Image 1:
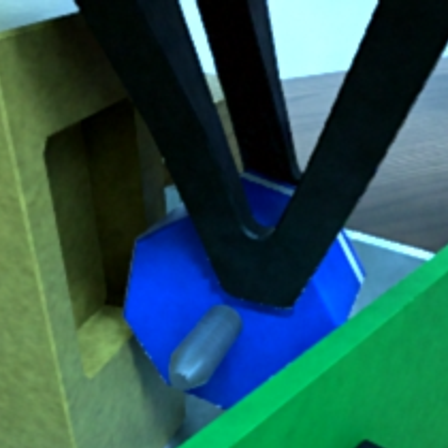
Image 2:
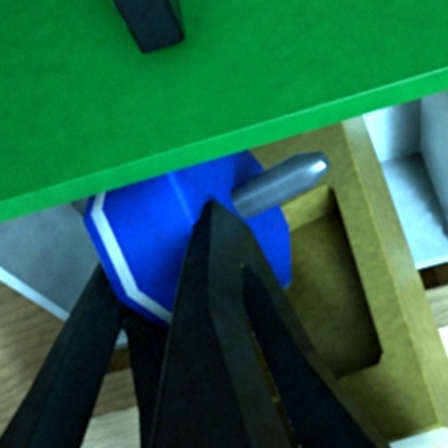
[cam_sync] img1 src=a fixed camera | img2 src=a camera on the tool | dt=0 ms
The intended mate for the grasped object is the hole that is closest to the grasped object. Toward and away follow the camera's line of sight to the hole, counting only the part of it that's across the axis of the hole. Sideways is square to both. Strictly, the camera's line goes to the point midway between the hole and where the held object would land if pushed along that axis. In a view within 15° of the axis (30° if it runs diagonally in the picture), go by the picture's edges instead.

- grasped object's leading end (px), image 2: [250, 273]
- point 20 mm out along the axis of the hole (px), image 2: [257, 264]
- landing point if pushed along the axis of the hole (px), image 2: [257, 276]
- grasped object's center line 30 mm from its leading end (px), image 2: [173, 205]
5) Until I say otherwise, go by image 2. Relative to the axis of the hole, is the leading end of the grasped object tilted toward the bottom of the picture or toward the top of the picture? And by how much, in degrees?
down, 10°
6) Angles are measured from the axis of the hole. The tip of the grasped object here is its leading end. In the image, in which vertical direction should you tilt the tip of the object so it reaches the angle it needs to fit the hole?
Up
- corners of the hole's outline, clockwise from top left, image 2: [232, 231], [331, 180], [386, 361], [267, 404]
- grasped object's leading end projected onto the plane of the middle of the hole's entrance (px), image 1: [139, 255]
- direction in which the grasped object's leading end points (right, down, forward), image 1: [-0.92, -0.38, 0.14]
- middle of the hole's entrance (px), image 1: [109, 240]
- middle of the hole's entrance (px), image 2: [300, 289]
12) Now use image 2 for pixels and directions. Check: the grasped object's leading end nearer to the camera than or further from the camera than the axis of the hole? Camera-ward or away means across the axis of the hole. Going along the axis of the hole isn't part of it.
further
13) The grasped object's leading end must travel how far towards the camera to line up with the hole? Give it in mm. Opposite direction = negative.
14
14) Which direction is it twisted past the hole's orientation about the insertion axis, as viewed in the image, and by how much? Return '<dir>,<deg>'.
clockwise,3
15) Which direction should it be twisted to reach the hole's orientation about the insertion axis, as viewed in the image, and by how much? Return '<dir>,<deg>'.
counterclockwise,3
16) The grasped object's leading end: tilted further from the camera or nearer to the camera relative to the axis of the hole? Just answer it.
nearer
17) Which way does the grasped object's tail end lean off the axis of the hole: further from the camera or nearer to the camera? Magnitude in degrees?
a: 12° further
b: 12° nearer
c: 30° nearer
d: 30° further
a
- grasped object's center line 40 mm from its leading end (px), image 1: [323, 325]
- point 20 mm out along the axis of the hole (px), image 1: [200, 253]
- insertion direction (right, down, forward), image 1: [-0.94, -0.17, 0.30]
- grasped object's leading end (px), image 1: [152, 257]
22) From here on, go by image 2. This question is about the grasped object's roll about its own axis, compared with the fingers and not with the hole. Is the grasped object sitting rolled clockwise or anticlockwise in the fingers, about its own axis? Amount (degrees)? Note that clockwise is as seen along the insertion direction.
clockwise, 1°
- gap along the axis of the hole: 3 mm
